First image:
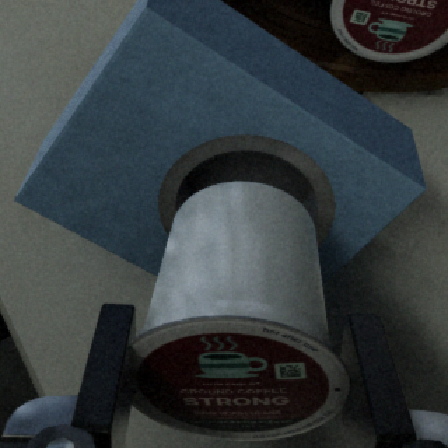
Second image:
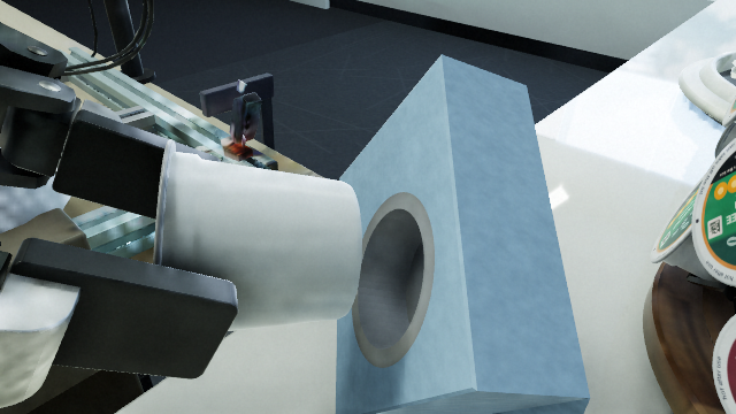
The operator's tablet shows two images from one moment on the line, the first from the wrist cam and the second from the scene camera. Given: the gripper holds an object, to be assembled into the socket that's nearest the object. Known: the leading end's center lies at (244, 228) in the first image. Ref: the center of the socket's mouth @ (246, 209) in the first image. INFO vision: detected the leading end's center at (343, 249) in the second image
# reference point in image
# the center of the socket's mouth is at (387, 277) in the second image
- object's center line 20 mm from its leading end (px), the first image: (239, 292)
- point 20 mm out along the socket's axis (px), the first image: (242, 258)
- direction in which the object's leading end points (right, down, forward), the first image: [0.06, -0.69, 0.72]
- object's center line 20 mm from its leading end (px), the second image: (267, 247)
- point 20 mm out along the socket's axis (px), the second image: (320, 266)
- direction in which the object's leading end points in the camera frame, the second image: [0.95, 0.05, 0.31]
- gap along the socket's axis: 15.7 mm
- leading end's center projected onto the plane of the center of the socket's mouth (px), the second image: (395, 258)
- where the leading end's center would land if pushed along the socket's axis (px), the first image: (246, 191)
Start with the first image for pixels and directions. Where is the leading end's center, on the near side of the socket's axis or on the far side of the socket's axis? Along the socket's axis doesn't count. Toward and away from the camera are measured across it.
near side
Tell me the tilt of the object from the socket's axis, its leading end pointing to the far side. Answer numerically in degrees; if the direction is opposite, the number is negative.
-10
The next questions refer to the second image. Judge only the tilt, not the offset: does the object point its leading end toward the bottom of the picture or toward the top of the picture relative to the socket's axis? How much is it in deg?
8° up
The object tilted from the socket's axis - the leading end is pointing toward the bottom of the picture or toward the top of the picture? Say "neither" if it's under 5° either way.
up
